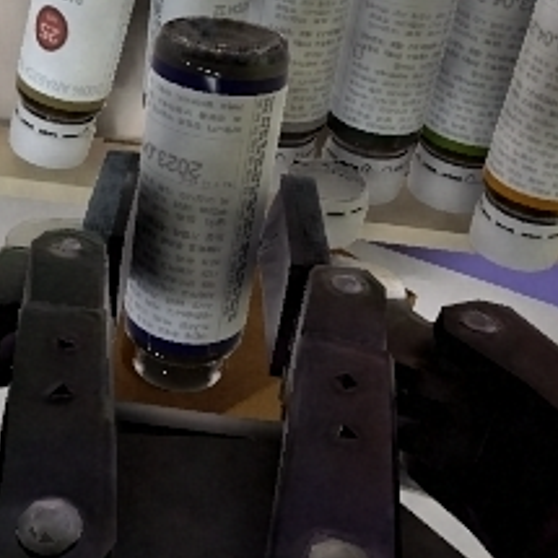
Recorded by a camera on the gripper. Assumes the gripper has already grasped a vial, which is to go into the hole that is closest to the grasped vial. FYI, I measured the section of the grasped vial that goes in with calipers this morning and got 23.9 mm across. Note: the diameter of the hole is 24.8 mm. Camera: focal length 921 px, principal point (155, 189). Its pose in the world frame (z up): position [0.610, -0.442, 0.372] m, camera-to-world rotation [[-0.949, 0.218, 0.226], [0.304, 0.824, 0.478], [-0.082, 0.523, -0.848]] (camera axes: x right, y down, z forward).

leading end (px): (178, 363)
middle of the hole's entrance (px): (174, 352)
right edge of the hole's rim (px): (228, 361)
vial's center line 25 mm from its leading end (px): (192, 259)
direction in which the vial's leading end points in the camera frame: [-0.10, 0.89, 0.45]
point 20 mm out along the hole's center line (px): (184, 283)
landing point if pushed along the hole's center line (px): (172, 403)
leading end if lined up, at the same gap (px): (179, 313)
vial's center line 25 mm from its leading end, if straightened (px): (192, 265)
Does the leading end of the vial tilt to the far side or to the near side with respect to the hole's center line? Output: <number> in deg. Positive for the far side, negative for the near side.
-5
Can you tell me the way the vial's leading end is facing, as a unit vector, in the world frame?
[0.39, 0.92, 0.09]
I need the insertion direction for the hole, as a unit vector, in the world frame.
[0.39, 0.92, 0.00]
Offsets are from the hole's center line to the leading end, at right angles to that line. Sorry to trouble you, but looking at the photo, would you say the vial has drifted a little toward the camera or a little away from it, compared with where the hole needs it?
toward
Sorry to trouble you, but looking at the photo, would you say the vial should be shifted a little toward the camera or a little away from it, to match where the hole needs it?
away
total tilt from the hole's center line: 5°
